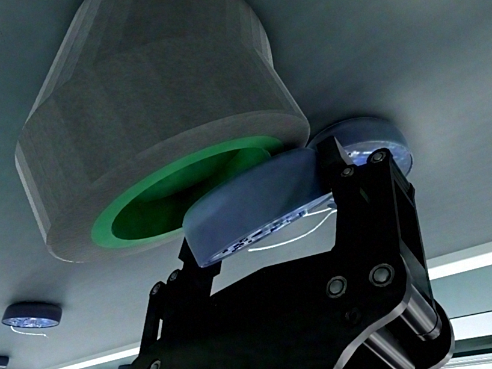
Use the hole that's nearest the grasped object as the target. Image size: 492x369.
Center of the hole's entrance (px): (198, 197)
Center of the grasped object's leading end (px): (249, 186)
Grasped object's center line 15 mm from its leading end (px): (266, 217)
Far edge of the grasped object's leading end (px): (251, 199)
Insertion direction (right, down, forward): [-0.49, -0.84, 0.23]
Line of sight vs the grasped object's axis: 78 degrees
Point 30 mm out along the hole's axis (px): (233, 264)
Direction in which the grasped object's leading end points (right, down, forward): [-0.48, -0.86, 0.18]
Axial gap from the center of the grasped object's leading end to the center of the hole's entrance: 5 mm
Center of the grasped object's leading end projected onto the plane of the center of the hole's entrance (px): (244, 176)
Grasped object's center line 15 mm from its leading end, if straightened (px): (267, 216)

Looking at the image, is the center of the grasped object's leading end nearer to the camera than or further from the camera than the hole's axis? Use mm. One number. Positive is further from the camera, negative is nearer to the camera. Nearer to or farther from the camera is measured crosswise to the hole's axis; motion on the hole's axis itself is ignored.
5

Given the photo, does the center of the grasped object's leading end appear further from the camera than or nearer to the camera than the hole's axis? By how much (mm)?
5 mm further

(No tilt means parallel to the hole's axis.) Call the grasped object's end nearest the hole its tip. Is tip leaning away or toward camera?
toward
